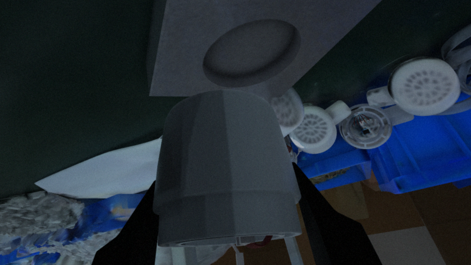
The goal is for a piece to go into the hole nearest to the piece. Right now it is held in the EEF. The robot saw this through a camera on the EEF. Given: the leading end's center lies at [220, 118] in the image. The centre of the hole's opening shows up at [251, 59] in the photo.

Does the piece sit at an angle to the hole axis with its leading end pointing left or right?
Right

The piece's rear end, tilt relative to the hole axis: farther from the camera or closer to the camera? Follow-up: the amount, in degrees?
Closer, 8°

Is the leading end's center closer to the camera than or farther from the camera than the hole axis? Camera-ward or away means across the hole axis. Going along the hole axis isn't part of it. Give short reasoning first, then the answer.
Leading end at [220, 118], hole at [251, 59]
Gap along the axis ≈ 37.0 mm
Pushed straight in, it lands at [206, 61]
Its miss has a component of 11.7 px closer to the camera
Scale that way ≈ 1.05 px/mm
Offset = 11.7 / 1.05 = 11.1 mm
Answer: Closer
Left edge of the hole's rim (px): [204, 74]
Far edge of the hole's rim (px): [255, 84]
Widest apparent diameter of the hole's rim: 103 px
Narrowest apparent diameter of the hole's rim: 61 px
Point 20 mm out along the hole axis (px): [260, 86]
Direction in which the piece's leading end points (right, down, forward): [-0.07, -0.85, 0.51]
